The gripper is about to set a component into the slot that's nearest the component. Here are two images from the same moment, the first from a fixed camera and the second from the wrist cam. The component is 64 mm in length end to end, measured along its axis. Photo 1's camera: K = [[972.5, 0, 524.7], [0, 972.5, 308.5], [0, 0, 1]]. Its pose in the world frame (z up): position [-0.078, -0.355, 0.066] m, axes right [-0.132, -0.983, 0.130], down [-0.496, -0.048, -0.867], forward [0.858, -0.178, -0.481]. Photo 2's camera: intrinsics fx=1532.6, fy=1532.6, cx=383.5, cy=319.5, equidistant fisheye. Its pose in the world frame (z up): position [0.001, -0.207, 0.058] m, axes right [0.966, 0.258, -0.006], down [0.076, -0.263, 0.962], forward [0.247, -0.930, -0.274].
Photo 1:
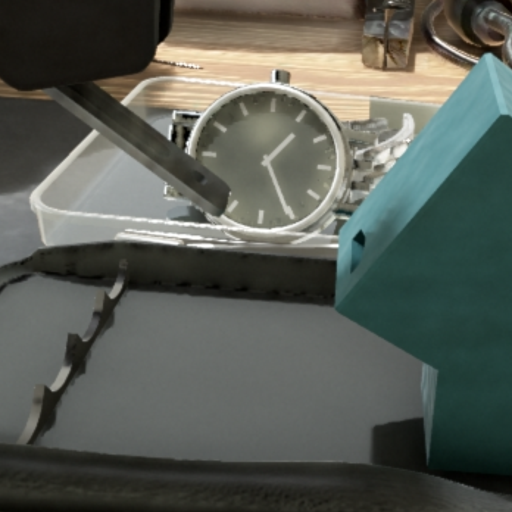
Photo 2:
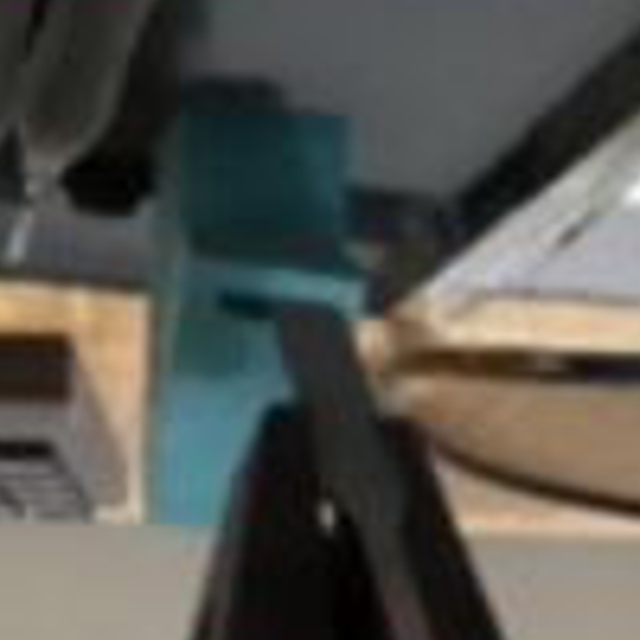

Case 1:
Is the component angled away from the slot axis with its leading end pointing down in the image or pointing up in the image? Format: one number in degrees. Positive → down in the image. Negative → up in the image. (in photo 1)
+6
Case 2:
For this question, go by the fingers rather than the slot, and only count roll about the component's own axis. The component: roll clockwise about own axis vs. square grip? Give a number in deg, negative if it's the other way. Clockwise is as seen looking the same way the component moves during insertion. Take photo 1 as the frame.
0
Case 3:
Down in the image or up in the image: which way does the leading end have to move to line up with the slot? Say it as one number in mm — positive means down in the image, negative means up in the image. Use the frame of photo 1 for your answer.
-3.6
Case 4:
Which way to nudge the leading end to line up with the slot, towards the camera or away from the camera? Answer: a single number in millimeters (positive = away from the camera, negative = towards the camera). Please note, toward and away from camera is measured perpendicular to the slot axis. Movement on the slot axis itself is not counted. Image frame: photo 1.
-4.2
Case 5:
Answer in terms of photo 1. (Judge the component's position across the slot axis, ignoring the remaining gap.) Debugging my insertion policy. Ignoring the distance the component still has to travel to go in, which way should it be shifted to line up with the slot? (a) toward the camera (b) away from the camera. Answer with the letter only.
a
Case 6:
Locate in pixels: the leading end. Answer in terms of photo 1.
(226, 203)
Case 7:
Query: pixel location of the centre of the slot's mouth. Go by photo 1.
(358, 248)
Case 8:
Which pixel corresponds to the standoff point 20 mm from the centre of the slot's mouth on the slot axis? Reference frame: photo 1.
(207, 154)
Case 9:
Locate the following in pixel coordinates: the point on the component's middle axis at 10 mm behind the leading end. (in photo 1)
(152, 148)
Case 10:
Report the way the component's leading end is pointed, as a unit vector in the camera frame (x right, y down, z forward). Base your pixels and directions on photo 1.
[0.68, 0.56, 0.47]
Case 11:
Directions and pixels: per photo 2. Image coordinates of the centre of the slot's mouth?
(256, 309)
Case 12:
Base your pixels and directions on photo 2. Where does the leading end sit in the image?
(305, 305)
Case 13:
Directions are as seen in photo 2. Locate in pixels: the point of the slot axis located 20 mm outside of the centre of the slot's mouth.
(278, 372)
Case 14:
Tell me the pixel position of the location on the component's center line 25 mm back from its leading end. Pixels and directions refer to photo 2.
(343, 429)
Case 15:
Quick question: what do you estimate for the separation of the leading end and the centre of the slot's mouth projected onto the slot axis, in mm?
14.9
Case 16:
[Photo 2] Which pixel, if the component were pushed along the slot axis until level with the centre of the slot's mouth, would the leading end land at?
(286, 264)
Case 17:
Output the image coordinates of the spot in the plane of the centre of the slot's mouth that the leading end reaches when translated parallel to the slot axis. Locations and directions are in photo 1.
(334, 268)
